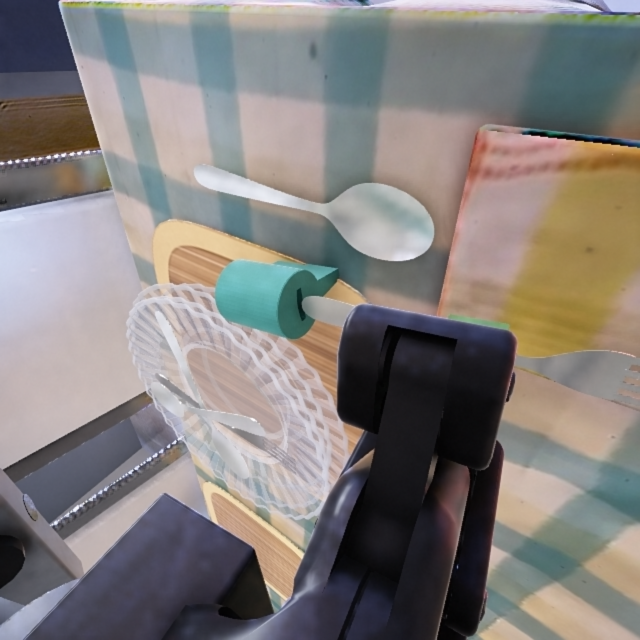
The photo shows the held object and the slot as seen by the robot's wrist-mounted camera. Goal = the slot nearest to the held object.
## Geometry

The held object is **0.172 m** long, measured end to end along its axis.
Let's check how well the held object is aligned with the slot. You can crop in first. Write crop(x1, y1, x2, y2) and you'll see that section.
crop(260, 250, 360, 350)
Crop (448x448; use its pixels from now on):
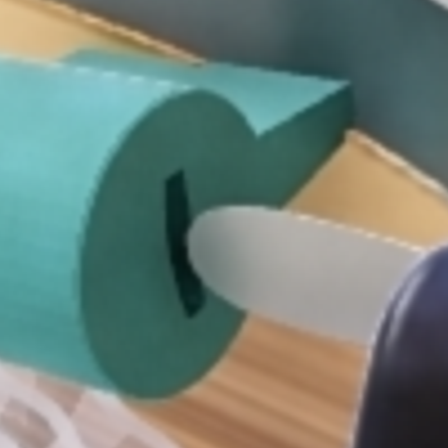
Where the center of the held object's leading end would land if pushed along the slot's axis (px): [168, 243]
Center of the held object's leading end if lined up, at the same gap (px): [202, 252]
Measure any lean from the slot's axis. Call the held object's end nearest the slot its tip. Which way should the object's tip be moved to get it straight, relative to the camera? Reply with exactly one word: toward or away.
away
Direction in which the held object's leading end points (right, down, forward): [-0.87, -0.21, 0.44]
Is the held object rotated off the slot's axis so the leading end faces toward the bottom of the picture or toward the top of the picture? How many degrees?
0°
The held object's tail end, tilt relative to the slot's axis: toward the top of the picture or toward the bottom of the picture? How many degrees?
0°
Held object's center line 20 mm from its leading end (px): [339, 282]
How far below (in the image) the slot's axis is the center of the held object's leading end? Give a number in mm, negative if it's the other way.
0
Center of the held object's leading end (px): [189, 247]
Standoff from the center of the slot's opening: 3 mm
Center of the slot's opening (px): [182, 247]
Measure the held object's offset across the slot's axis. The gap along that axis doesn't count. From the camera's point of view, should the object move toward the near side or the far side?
Toward the far side.
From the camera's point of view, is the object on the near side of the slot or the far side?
The near side.
